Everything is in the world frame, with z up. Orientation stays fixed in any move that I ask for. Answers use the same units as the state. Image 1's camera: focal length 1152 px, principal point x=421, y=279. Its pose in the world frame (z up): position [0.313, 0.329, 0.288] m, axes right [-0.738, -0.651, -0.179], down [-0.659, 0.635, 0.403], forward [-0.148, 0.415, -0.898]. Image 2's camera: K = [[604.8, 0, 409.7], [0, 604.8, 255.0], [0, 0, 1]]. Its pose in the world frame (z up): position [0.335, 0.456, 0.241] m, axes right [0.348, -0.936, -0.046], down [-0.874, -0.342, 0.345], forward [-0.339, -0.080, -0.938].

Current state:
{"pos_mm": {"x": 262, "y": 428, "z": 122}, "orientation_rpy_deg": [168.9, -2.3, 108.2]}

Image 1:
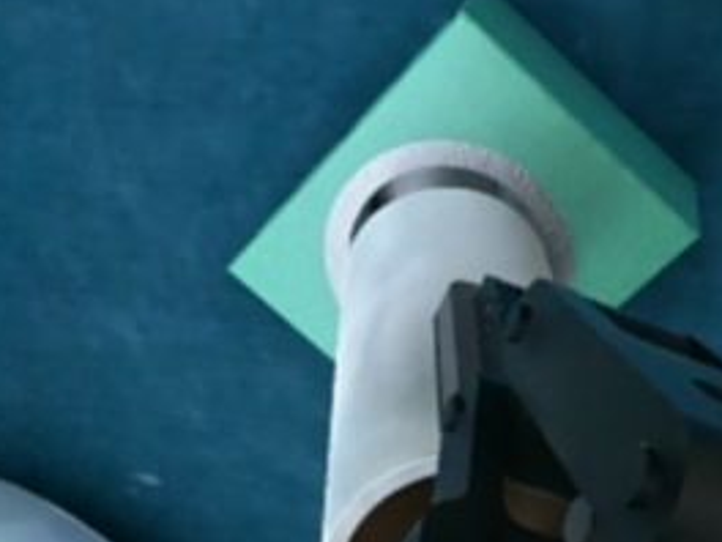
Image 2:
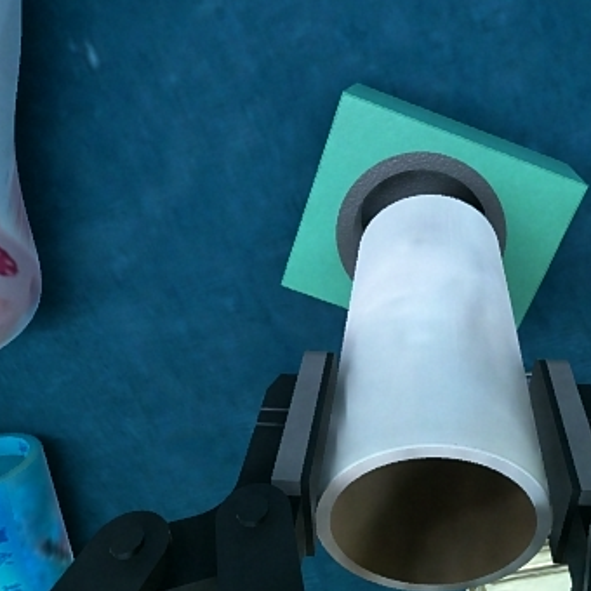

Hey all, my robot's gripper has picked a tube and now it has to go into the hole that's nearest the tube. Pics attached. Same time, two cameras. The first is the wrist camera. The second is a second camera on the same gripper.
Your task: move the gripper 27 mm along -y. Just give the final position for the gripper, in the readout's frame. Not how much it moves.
{"x": 262, "y": 401, "z": 122}
